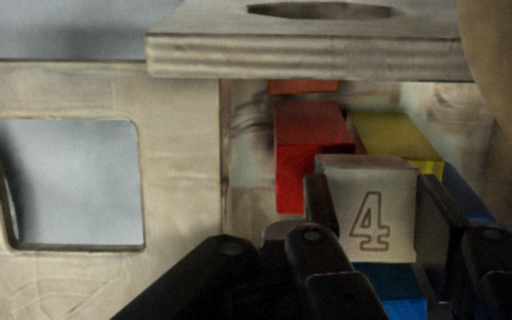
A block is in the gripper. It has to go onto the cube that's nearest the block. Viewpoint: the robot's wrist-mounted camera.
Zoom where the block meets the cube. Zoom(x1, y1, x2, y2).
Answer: zoom(190, 20, 460, 290)
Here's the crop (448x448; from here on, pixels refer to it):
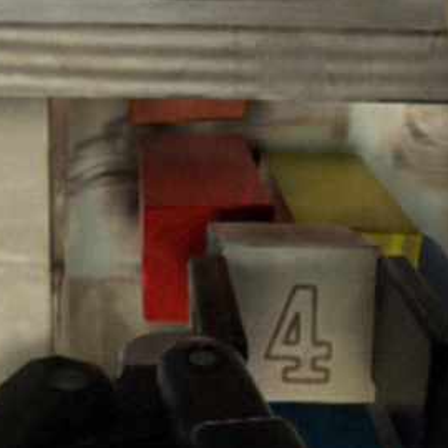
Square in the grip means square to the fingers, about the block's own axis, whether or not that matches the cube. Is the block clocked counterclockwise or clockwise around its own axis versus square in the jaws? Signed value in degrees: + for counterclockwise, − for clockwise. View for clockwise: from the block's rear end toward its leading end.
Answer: -1.1
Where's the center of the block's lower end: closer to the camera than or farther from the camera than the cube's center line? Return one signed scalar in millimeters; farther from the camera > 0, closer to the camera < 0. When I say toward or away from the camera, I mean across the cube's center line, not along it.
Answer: 4.1
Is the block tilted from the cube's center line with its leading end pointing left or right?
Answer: left
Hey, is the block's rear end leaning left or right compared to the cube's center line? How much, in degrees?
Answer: 3.8° right
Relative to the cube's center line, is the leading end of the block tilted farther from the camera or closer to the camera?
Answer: farther
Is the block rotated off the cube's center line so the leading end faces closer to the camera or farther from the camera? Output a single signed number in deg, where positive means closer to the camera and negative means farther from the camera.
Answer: -13.3
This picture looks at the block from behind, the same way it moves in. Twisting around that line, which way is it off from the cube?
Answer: Clockwise.
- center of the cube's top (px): (207, 266)
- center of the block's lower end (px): (274, 291)
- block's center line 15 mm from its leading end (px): (286, 308)
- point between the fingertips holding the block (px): (293, 299)
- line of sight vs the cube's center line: 24.8°
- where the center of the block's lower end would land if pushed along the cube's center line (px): (266, 267)
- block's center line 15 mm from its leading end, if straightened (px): (286, 325)
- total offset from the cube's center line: 13.0 mm
